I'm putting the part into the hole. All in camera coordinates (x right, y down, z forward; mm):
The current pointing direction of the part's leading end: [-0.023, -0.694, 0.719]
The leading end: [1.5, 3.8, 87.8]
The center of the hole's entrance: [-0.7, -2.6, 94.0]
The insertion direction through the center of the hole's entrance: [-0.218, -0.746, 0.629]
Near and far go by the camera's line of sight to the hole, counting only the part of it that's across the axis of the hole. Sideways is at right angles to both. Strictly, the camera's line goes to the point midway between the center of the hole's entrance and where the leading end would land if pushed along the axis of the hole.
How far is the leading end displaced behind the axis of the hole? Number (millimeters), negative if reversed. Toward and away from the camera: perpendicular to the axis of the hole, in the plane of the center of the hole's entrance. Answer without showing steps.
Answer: -0.6

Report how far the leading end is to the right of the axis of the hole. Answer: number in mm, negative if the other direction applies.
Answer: 0.2

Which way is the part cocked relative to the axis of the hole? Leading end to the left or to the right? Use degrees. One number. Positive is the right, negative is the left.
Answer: 10

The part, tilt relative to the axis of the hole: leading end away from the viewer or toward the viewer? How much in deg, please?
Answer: Away, 8 degrees
